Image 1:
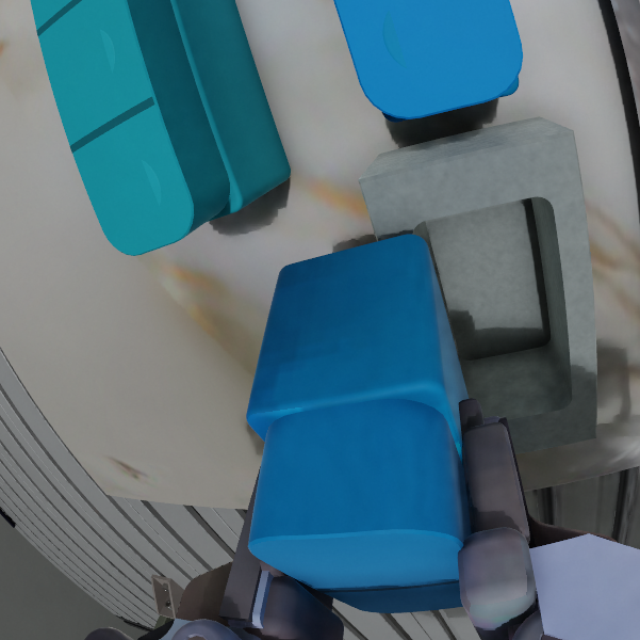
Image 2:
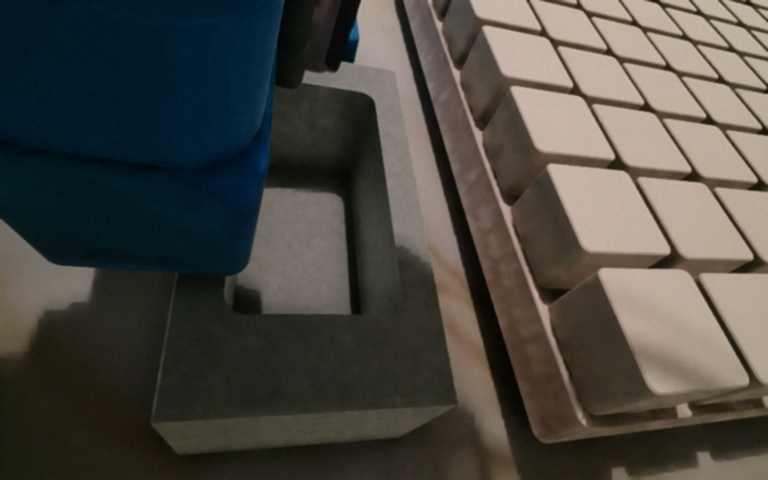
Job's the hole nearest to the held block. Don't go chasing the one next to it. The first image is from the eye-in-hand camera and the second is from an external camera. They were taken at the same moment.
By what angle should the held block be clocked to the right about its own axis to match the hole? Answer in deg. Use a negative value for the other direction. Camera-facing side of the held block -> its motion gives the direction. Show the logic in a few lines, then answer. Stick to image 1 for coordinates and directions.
Across its leading end, its midline runs from (327, 365) to (453, 339)
Matched to the hole, that would run from (327, 366) to (453, 338)
So it's rolled about 1° to the right
=> -1
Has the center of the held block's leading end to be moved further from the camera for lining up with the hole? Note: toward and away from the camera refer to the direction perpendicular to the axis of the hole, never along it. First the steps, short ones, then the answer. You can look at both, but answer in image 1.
Image 1: leading end at (388, 353), hole at (503, 328)
Image 2: leading end at (175, 113), hole at (315, 178)
Let g be the gap along the axis, d the offset away from image 1's camera, and s the offset to the right in image 1
s ≈ -29.1 mm
In image 1 it looks 0.4 mm out along the axis: 0.54 g + 0.82 d + 0.19 s = 0.4
In image 2 it looks 6.2 mm out along the axis: 0.66 g - 0.75 d - 0.02 s = 6.2
Solving: g = 9.6 mm, d = 0.9 mm
=> No
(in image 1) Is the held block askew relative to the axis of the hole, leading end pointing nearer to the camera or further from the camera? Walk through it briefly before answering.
Leading end at (388, 353)
50 mm back along its center line: (394, 554)
If it were straight, that would be at (352, 528)
The difference has a component of 30.7 px further from the camera
At about 2.87 px/mm, that's 30.7 / 2.87 = 10.7 mm
Its tail end leans asin(10.7 / 50) = 12° that way, so its leading end points nearer to the camera
=> Nearer
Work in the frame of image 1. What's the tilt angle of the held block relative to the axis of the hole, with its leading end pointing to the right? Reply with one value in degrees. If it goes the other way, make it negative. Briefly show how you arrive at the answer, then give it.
Leading end at (388, 353)
50 mm back along its center line: (394, 554)
If it were straight, that would be at (352, 528)
The difference has a component of 35.2 px to the right
At about 5.88 px/mm, that's 35.2 / 5.88 = 6.0 mm
Its tail end leans asin(6.0 / 50) = 7° that way, so its leading end points to the left
=> -7
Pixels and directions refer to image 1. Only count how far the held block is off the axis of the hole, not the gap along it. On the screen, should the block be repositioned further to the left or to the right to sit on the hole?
It should be repositioned further to the right.
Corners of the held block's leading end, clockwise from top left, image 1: (272, 267), (423, 228), (472, 411), (366, 431)
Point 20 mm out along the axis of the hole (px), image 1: (512, 376)
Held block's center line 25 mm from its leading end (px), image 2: (162, 13)
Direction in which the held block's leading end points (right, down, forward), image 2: [-0.35, 0.32, 0.88]
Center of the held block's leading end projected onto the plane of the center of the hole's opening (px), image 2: (180, 147)
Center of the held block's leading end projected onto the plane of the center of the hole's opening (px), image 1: (393, 332)
